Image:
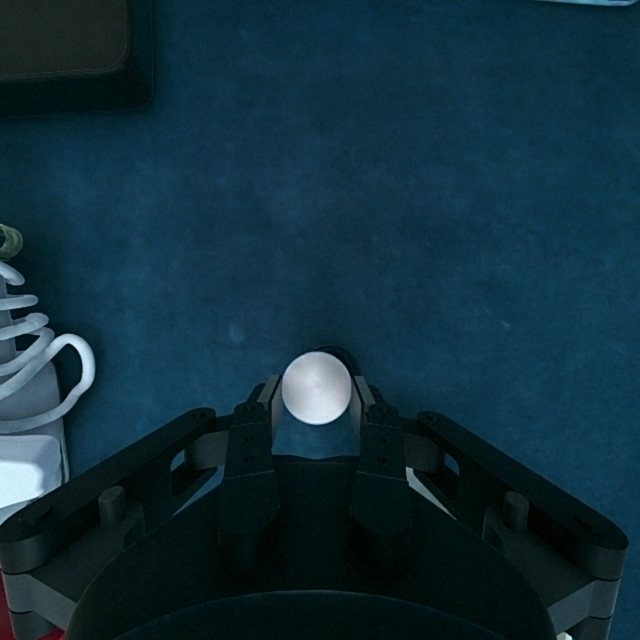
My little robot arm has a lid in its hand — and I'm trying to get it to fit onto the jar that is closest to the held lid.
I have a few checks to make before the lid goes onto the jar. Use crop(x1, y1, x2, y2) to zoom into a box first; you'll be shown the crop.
crop(220, 290, 390, 460)
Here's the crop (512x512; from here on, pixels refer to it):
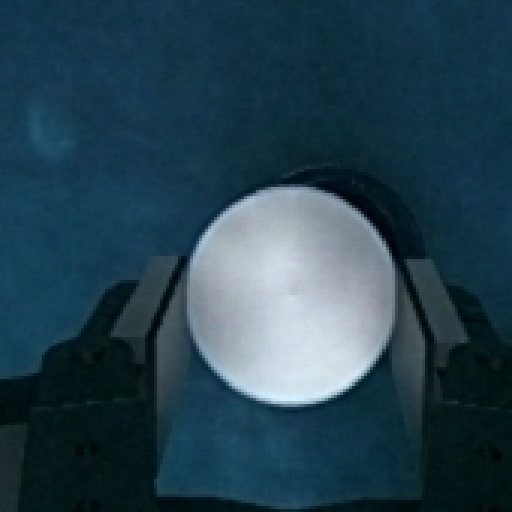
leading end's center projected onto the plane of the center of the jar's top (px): [292, 282]
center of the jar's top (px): [332, 268]
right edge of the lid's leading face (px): [391, 285]
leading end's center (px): [291, 285]
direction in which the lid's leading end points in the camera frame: [-0.01, 0.09, 1.00]
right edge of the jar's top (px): [421, 268]
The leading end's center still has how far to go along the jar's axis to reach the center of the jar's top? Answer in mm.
Can't tell exactly when looking along the axis: probably 0 to 18 mm. A look from the side would help.
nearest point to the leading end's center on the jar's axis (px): [333, 270]
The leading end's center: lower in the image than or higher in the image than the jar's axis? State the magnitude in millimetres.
3 mm lower
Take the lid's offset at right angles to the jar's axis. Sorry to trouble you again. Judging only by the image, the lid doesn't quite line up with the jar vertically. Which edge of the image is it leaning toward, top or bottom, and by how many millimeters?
Bottom, 3 mm
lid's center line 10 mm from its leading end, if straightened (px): [291, 294]
